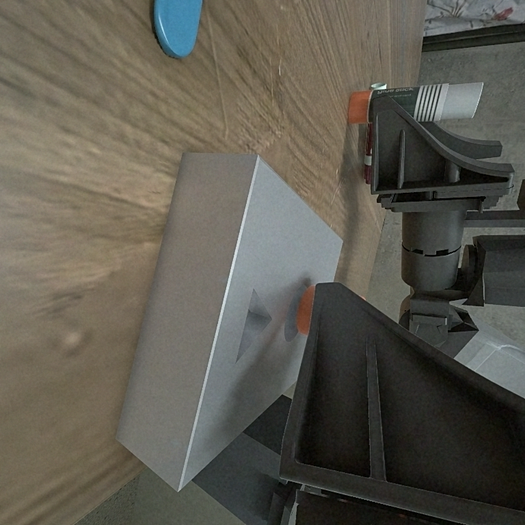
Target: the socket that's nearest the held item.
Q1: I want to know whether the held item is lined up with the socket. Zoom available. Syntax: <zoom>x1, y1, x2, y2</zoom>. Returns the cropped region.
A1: <zoom>240, 240, 360, 360</zoom>
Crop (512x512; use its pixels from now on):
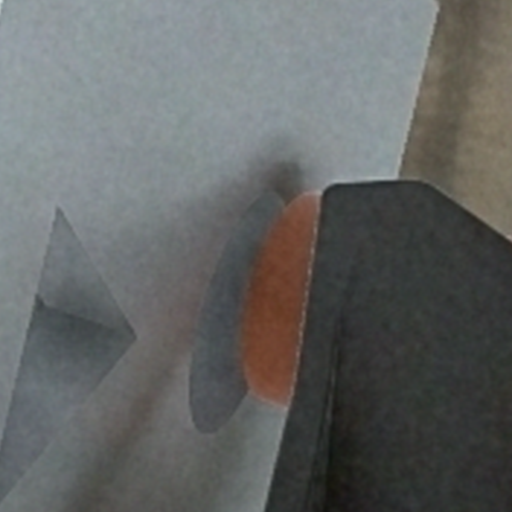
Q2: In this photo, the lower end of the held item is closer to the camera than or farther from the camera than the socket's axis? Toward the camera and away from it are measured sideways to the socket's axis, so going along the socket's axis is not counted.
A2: farther
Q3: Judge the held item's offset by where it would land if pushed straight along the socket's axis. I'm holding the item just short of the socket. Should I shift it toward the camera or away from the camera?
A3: I should shift it toward the camera.
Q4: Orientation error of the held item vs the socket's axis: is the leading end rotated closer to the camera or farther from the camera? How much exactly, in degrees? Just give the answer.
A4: 8° farther
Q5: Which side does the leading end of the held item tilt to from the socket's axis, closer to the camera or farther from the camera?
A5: farther
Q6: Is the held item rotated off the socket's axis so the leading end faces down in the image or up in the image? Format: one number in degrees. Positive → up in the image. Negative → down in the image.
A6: -1
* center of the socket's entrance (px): (243, 312)
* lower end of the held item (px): (293, 295)
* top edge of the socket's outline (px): (277, 193)
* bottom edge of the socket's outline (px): (207, 434)
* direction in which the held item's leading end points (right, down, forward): [-0.81, -0.17, 0.57]
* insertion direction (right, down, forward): [-0.86, -0.21, 0.46]
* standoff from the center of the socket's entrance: 4.5 mm
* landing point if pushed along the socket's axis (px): (260, 285)
